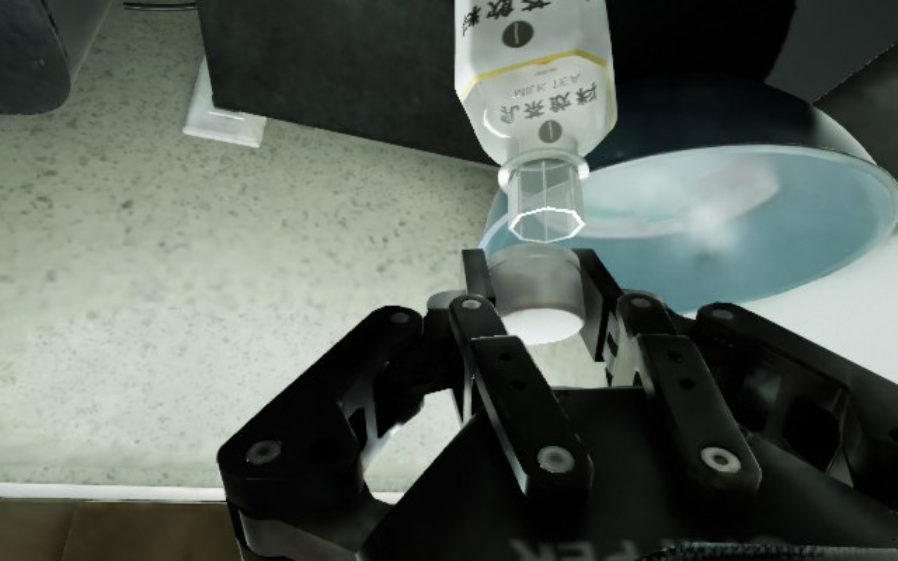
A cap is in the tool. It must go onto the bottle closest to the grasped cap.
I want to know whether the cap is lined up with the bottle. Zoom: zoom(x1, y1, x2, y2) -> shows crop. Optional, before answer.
zoom(410, 120, 630, 340)
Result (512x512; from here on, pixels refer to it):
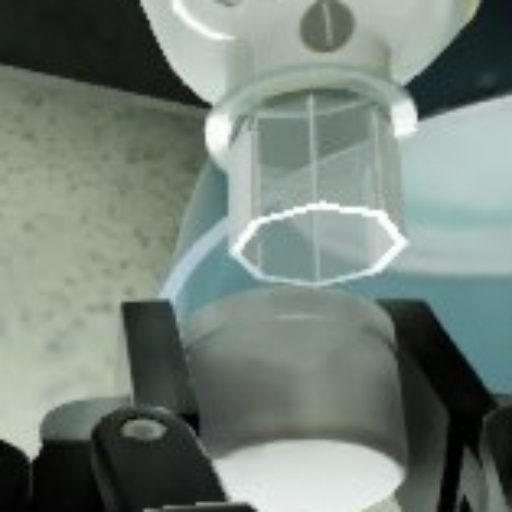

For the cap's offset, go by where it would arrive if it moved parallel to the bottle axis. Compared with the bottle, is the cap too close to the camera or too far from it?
Too close

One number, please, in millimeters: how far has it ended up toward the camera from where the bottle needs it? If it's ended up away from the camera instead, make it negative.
+7.4 mm

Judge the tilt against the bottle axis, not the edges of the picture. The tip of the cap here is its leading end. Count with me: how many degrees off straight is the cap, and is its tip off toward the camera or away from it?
3 degrees, away from the camera.

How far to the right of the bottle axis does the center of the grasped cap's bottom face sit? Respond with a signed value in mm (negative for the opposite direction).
-6.2

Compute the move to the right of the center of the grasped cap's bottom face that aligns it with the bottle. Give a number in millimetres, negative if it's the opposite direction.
6.2
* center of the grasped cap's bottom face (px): (279, 340)
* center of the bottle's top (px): (317, 248)
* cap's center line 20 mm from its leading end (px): (291, 472)
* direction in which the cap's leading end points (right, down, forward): [-0.01, -0.90, 0.45]
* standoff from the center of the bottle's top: 18.5 mm
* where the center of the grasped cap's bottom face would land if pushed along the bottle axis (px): (274, 226)
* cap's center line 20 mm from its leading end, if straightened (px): (284, 476)
